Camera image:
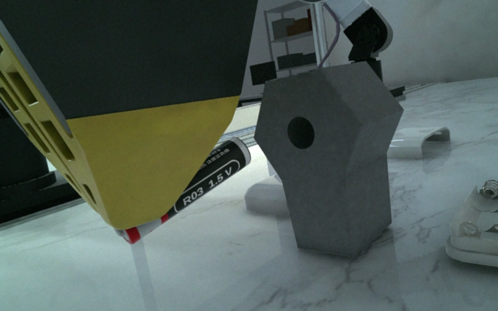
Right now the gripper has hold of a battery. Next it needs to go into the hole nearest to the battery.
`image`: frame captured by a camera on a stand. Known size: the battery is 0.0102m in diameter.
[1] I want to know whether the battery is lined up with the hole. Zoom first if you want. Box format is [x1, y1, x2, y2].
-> [110, 80, 320, 290]
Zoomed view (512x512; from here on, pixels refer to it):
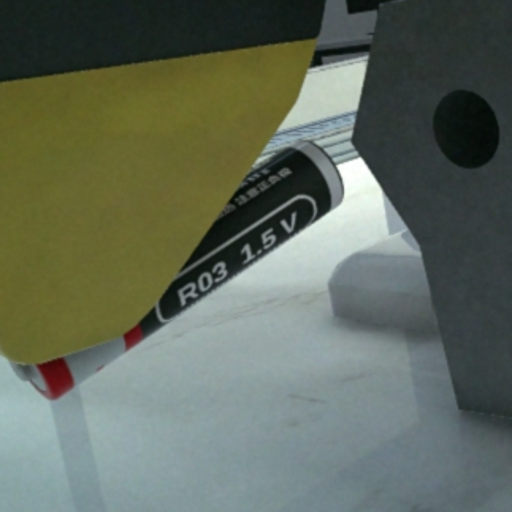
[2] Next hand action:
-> Tilt the battery's tail end 13° toward the top of the picture and 12° toward the viewer, pivoting on its leading end. Move the battery 0.9 mm toward the bottom of the picture and 3.0 mm toward the viewer. Then slide it straight in.
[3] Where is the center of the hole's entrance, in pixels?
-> (465, 129)
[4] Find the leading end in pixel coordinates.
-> (320, 171)
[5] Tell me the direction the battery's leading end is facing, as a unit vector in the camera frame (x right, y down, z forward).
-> [0.71, -0.48, 0.52]
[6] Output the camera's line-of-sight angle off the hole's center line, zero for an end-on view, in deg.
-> 38°
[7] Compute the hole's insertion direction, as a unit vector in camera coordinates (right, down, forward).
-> [0.68, -0.24, 0.70]
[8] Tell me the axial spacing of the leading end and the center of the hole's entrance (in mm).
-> 27.9 mm
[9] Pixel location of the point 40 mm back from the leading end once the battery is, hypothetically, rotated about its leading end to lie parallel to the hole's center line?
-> (45, 262)
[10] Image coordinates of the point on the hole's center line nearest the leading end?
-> (337, 172)
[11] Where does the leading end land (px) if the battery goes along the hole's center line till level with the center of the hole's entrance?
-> (448, 129)
